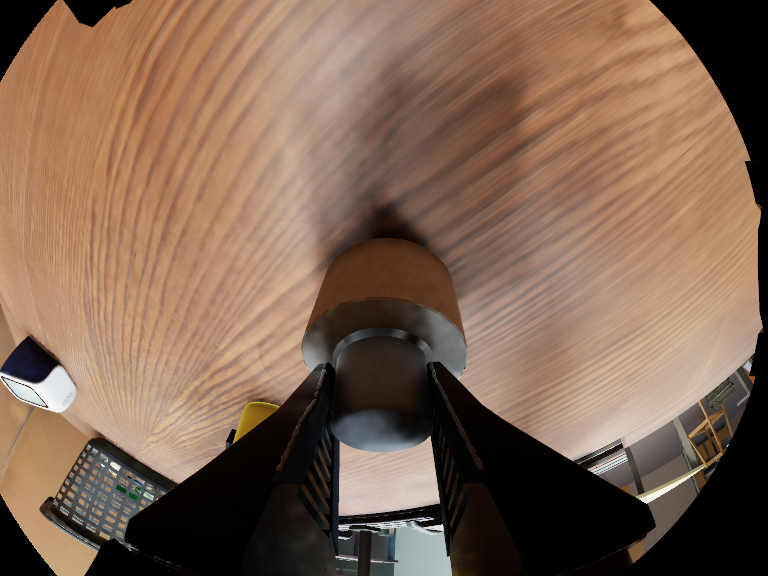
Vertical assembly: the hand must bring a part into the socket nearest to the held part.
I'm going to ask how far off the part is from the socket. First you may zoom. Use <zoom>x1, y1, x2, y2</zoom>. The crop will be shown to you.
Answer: <zoom>280, 270, 470, 460</zoom>
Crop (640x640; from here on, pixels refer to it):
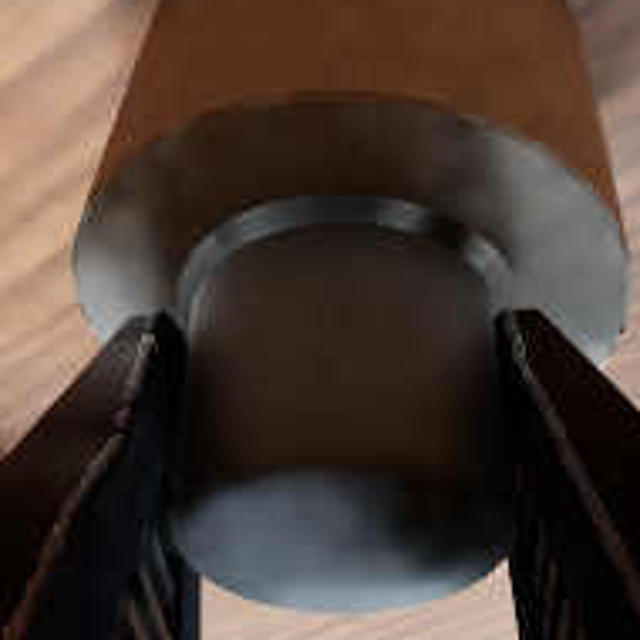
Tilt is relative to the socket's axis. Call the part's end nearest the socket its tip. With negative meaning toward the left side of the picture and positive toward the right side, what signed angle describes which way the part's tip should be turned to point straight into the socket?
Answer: +3°
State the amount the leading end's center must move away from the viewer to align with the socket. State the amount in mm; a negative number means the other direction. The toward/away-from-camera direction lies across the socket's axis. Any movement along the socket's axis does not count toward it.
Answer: +0.3
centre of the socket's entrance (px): (349,318)
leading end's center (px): (344,329)
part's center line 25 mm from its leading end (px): (344,541)
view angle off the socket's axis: 51°
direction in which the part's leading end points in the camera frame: [0.00, -0.58, 0.81]
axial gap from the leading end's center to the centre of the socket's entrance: 1.9 mm
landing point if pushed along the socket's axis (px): (345,316)
